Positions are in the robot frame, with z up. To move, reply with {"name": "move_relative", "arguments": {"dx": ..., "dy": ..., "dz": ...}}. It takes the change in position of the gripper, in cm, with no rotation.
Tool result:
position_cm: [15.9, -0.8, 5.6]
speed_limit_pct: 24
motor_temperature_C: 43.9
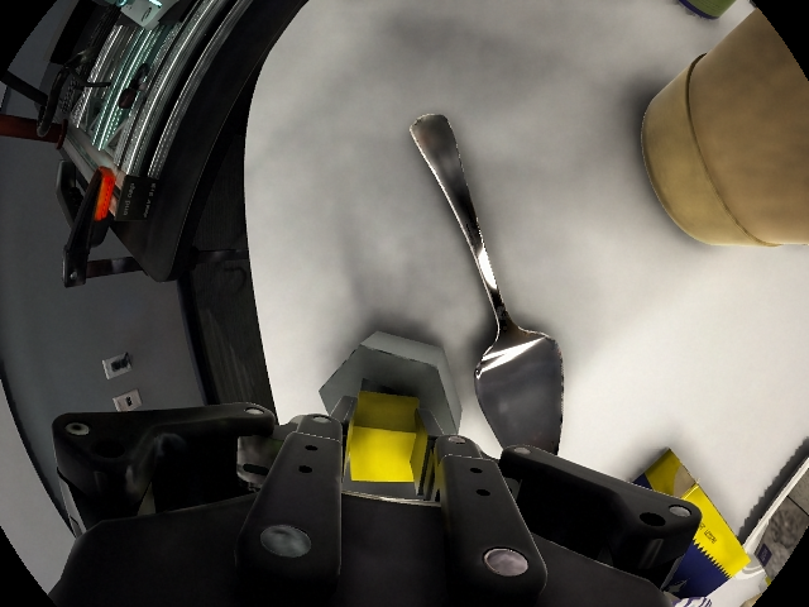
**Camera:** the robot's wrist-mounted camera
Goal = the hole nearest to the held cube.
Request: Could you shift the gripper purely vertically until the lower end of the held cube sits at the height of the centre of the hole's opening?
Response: {"name": "move_relative", "arguments": {"dx": 0.0, "dy": 0.0, "dz": -0.4}}

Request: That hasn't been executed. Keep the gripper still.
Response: {"name": "move_relative", "arguments": {"dx": 0.0, "dy": 0.0, "dz": 0.0}}

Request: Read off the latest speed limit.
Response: 24%
